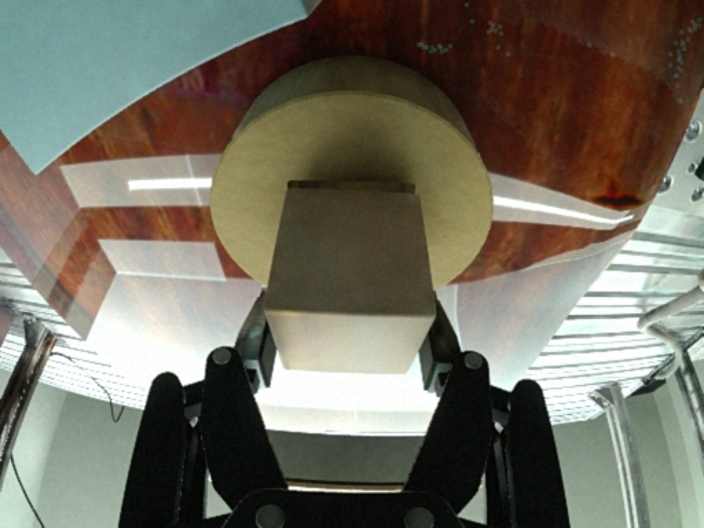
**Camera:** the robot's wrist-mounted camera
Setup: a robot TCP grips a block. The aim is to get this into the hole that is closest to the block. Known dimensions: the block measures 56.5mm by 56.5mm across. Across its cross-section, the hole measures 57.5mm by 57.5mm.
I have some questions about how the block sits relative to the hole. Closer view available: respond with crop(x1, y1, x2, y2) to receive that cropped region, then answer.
crop(280, 70, 560, 350)
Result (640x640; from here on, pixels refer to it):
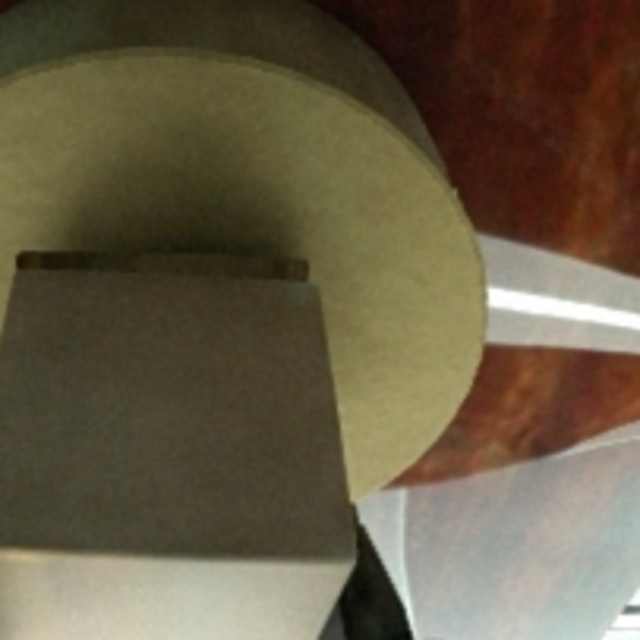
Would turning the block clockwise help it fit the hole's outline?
No.
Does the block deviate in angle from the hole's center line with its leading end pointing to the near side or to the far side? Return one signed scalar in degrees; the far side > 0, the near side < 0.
-4
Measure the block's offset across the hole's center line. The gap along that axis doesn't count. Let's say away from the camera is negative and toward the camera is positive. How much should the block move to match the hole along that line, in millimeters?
-3.4 mm
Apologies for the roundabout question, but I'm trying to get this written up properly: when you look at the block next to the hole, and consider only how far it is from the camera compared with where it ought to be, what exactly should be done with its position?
Move it farther from the camera
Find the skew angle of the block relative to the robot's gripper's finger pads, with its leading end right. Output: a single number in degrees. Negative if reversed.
0
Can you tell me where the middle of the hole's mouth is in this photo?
[160, 361]
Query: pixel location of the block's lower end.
[161, 373]
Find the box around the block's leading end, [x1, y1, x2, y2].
[13, 265, 320, 458]
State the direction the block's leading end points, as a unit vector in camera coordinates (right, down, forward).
[0.02, -0.80, 0.60]
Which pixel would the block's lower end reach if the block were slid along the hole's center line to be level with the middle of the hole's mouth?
[161, 350]
